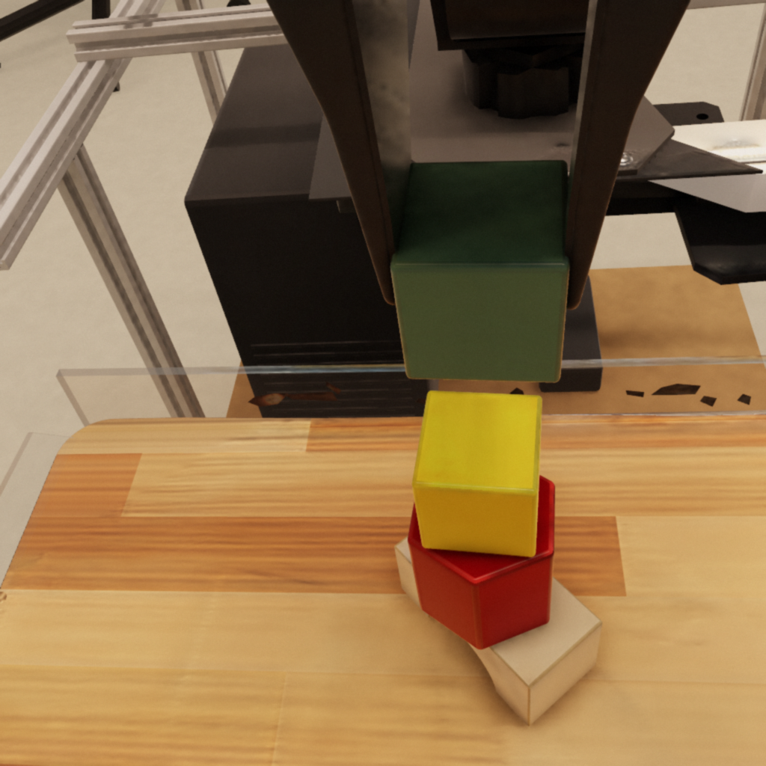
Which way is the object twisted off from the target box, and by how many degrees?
Counterclockwise, 2.3°
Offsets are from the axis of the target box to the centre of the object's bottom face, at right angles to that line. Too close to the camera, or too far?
Too close.
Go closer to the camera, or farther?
Farther.
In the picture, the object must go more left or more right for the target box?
More left
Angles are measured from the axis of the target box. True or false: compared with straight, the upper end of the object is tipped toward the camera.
True
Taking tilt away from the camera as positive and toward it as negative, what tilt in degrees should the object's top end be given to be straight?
+2.9°
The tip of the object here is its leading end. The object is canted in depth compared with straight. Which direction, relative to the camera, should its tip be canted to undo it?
Toward the camera
